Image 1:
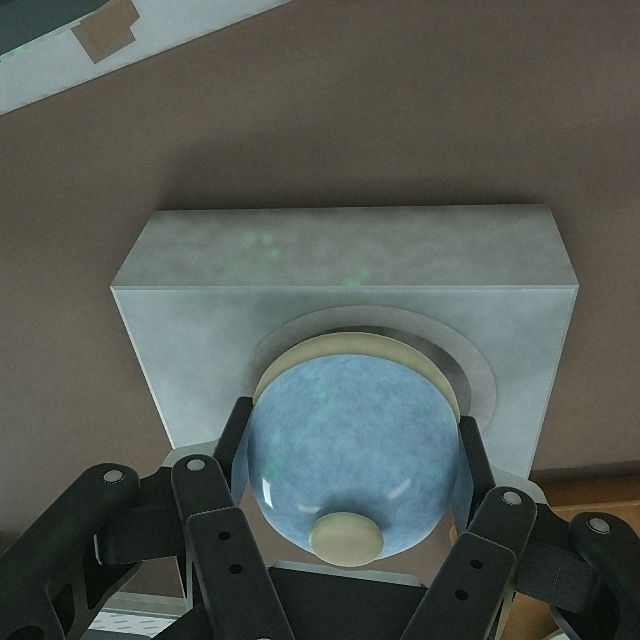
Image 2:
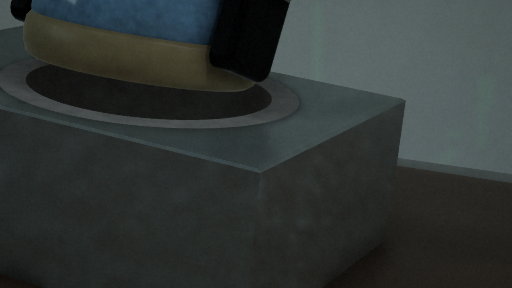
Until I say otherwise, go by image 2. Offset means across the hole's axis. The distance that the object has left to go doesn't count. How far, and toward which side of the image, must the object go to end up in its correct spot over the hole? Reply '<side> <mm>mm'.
right 3mm
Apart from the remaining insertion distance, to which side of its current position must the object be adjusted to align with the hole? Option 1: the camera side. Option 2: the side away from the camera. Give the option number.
1
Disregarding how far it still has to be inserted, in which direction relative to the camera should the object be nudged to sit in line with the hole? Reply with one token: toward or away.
toward
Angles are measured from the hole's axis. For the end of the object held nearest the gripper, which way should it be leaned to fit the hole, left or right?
left
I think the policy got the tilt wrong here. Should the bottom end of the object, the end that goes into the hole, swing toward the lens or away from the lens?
away
